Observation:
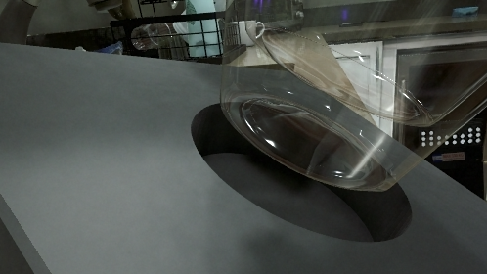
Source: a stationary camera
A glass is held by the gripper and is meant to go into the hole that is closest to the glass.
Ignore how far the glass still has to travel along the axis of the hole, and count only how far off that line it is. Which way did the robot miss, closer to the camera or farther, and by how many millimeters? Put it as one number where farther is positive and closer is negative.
+6.8 mm

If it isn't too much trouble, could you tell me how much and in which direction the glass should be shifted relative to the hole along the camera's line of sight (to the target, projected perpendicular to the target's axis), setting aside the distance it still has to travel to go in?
6.8 mm toward the camera

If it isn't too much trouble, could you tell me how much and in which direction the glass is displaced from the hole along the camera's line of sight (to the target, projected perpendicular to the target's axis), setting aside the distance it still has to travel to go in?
6.8 mm away from the camera

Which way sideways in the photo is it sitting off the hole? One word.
left

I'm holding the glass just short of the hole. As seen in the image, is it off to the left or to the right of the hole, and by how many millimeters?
To the left, 1.9 mm

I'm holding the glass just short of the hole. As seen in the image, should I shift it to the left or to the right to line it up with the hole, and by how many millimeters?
To the right, 1.9 mm
